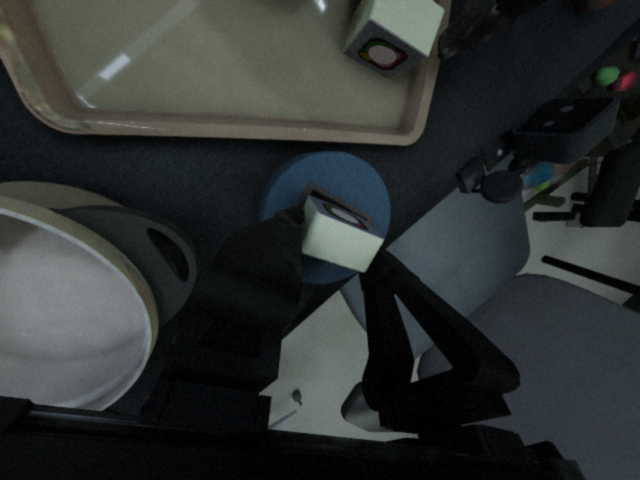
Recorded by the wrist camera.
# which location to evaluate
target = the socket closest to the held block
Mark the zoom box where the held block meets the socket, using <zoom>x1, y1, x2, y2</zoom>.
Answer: <zoom>220, 140, 400, 320</zoom>
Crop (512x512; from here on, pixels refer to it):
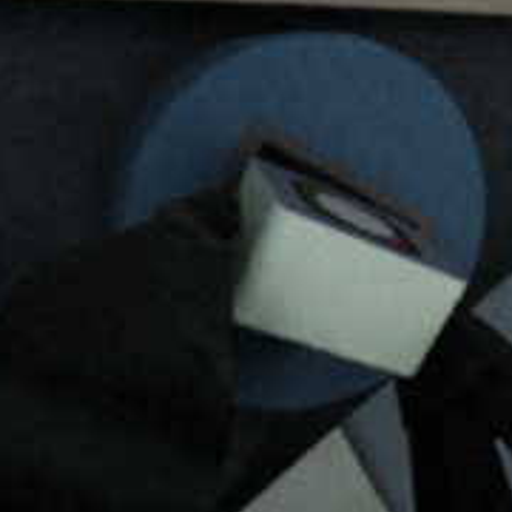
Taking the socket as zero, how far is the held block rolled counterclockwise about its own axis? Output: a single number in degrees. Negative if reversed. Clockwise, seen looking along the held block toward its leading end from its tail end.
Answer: 5
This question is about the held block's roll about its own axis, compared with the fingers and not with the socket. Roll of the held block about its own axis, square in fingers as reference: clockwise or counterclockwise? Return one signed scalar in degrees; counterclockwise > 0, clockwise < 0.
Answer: 4
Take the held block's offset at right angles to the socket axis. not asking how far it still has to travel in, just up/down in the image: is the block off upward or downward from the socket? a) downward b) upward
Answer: b
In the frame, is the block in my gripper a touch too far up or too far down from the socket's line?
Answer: up
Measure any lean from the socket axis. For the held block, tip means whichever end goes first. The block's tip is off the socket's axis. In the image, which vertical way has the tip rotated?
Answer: Up
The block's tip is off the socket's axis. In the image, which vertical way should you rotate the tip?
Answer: Down
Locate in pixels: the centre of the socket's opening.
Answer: (318, 239)
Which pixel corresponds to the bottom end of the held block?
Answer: (310, 232)
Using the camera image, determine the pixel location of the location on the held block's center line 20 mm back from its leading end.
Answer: (330, 267)
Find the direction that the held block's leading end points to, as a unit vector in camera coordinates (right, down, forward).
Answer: [-0.15, -0.40, 0.90]
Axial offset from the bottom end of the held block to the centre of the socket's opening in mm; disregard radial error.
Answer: 3.8 mm
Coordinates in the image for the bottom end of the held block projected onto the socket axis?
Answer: (324, 243)
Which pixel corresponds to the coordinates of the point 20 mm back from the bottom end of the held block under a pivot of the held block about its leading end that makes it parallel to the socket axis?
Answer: (346, 260)
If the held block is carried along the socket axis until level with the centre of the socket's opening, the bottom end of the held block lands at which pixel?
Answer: (304, 228)
